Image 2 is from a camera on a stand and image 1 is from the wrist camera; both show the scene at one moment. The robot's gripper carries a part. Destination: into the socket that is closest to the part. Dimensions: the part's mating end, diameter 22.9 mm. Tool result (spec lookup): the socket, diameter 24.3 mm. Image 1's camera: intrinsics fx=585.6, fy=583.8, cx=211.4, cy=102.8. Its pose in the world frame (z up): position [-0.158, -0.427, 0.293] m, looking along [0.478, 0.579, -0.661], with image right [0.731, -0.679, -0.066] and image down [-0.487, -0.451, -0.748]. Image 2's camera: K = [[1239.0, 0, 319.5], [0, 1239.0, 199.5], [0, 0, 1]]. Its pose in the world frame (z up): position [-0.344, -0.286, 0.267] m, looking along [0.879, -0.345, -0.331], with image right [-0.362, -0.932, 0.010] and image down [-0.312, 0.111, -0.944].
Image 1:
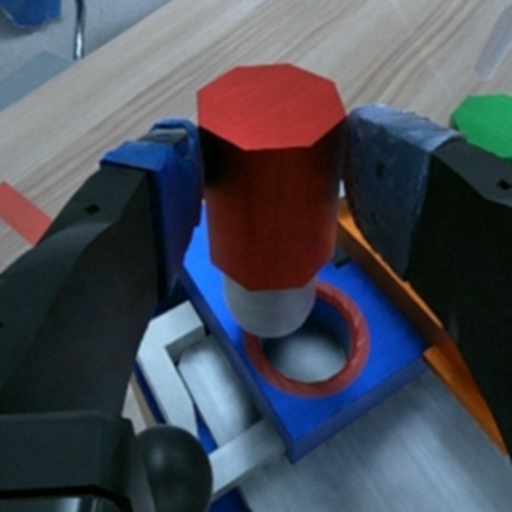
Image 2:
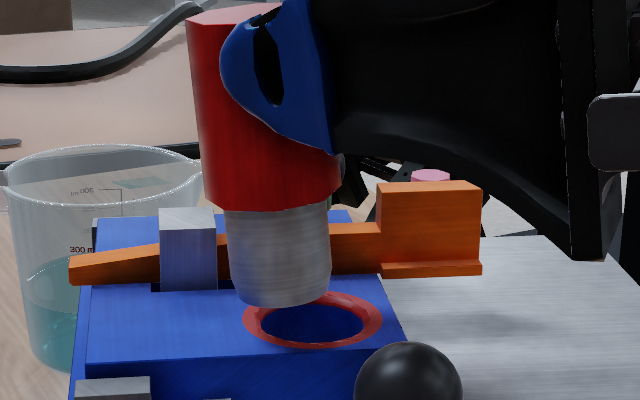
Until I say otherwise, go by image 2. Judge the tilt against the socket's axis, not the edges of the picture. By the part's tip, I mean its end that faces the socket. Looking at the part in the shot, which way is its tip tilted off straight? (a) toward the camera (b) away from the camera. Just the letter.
a

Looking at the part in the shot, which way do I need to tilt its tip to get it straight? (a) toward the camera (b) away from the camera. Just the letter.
b

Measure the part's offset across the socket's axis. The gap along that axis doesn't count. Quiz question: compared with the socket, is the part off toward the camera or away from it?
Toward it

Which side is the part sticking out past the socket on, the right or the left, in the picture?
left

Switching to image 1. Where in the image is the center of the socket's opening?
[305, 332]

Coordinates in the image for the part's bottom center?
[268, 302]

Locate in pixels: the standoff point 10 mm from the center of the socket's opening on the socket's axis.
[306, 313]

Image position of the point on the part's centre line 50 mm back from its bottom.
[268, 154]

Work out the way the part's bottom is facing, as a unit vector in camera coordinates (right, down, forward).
[0.06, 0.81, 0.58]

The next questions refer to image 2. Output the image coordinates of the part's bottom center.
[283, 291]

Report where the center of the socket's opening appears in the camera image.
[312, 317]

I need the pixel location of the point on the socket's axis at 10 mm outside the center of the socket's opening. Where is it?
[312, 278]

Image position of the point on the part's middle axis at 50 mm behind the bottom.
[261, 75]

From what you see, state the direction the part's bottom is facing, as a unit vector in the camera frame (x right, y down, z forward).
[0.08, 0.96, 0.28]

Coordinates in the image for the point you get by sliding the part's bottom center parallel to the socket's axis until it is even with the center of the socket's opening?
[283, 330]

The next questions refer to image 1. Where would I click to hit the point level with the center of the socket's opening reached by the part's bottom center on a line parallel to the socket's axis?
[269, 321]

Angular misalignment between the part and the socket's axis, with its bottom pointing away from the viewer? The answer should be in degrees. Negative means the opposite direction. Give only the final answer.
-6
